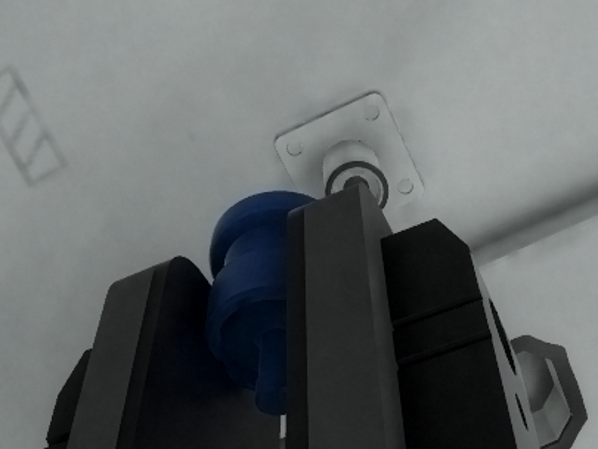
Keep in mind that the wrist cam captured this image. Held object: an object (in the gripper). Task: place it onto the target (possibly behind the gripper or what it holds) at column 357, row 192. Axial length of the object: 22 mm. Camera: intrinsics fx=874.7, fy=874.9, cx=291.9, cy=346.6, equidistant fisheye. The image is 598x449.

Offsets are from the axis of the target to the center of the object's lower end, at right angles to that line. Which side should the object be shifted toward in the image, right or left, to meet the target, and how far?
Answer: Right, 10 mm
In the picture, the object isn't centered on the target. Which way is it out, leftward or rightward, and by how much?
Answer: Leftward, 10 mm
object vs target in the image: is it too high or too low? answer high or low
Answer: high
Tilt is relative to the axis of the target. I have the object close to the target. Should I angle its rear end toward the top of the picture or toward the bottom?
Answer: Top
